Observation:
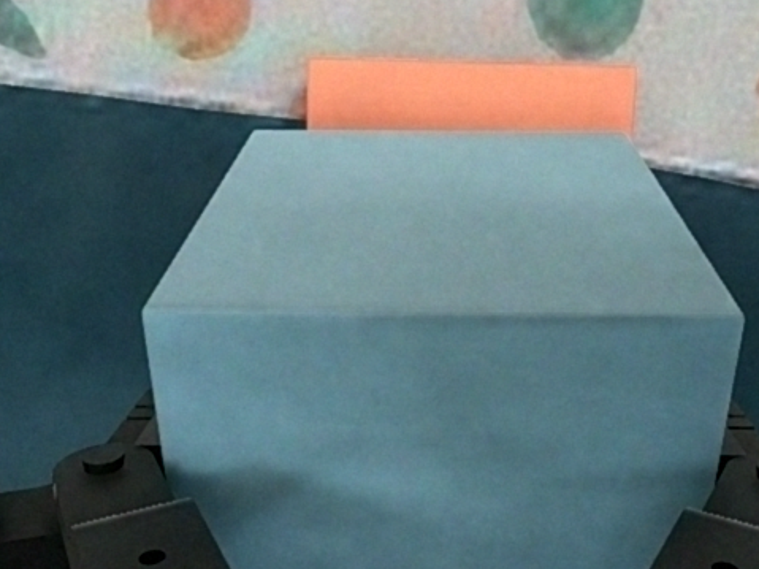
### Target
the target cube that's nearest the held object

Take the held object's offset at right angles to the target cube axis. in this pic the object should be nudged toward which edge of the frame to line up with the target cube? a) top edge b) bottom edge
a

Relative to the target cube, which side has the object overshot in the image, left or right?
Left

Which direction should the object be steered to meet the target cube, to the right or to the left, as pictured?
It should be steered to the right.

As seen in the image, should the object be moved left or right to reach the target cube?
Right

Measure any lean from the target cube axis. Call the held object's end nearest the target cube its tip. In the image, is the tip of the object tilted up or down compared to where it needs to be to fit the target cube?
up

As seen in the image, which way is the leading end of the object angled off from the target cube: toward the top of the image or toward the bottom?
top

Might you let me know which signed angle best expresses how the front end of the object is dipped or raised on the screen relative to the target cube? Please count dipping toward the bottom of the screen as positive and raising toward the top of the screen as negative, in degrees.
-14°
